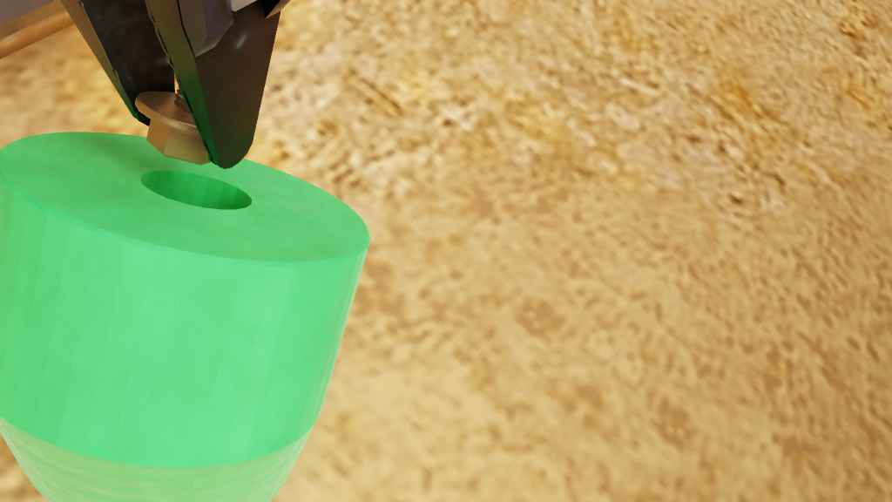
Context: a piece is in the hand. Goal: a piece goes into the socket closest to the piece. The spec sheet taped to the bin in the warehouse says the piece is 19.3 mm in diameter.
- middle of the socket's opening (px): (197, 189)
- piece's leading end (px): (183, 151)
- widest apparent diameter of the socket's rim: 114 px
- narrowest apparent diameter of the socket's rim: 31 px
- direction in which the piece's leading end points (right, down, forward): [-0.33, 0.89, 0.32]
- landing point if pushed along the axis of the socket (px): (175, 192)
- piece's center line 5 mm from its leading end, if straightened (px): (189, 125)
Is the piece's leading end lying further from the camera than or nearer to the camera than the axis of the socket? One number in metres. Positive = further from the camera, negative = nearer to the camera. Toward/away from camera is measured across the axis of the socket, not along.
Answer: -0.0048
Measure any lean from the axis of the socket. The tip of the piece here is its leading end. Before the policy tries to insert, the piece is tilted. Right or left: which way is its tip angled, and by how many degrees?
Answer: Left, 2 degrees
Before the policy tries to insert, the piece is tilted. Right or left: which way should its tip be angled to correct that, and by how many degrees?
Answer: Right, 2 degrees
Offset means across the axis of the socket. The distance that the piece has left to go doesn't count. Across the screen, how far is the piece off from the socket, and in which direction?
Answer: 3.8 mm to the left
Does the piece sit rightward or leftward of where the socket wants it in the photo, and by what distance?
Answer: Leftward, 3.8 mm
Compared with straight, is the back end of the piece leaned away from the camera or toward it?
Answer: Toward the camera
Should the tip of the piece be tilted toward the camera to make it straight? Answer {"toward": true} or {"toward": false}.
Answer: {"toward": true}
